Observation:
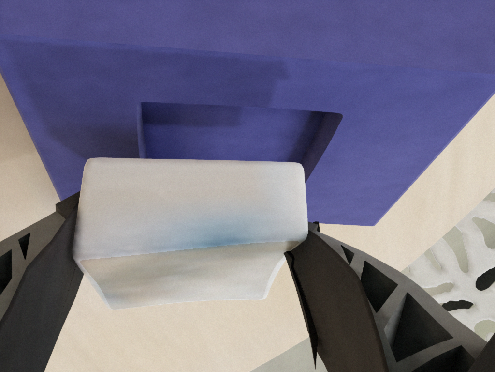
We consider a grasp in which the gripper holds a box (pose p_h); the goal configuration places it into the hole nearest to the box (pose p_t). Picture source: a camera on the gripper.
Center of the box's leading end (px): (194,207)
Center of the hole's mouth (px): (229,162)
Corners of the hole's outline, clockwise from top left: (132,97), (344,113), (297,207), (144,198)
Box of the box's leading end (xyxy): [81, 151, 304, 245]
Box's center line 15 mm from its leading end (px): (192,259)
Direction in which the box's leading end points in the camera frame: [0.00, -0.91, 0.41]
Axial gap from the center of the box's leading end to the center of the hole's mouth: 18 mm
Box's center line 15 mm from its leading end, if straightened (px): (191,259)
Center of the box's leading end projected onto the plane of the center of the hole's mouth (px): (197,148)
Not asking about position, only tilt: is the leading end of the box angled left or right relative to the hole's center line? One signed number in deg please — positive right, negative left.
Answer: -1.2
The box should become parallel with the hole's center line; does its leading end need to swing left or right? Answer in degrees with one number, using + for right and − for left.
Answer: 1.2
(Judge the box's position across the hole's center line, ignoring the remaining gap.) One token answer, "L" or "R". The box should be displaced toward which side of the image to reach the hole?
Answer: R
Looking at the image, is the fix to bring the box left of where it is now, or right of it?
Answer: The fix is to bring it right.
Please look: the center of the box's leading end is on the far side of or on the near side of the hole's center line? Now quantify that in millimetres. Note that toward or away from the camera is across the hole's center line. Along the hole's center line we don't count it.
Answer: 8 mm to the near side
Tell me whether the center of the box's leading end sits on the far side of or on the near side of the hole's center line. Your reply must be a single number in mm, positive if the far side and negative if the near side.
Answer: -8
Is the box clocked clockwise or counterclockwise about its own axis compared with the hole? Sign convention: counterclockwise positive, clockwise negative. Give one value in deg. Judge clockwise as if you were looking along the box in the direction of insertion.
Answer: 1.4
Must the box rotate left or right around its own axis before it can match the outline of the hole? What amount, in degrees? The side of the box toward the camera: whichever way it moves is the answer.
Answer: 1.4 deg right
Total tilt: 1.4 deg
